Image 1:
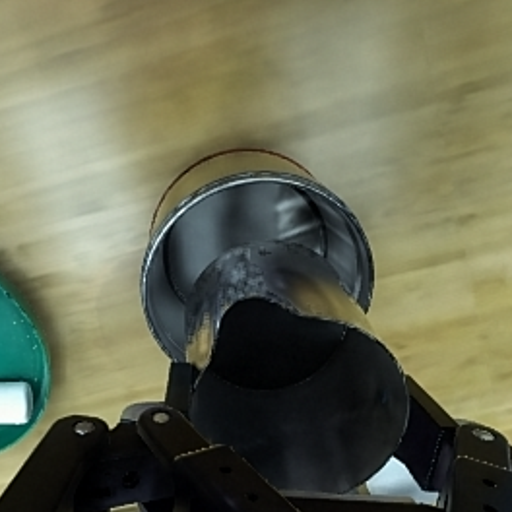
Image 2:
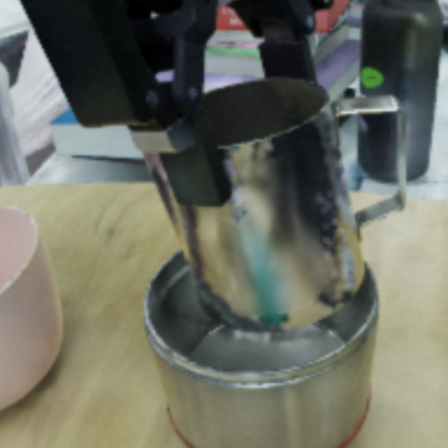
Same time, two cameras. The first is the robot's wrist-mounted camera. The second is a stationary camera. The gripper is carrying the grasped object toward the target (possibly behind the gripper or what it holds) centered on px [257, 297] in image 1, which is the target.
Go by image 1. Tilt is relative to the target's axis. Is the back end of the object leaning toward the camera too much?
Yes
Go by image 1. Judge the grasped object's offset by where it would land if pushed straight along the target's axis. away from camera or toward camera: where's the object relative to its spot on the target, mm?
away from camera, 10 mm
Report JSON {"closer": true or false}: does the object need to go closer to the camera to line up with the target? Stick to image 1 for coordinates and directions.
{"closer": true}
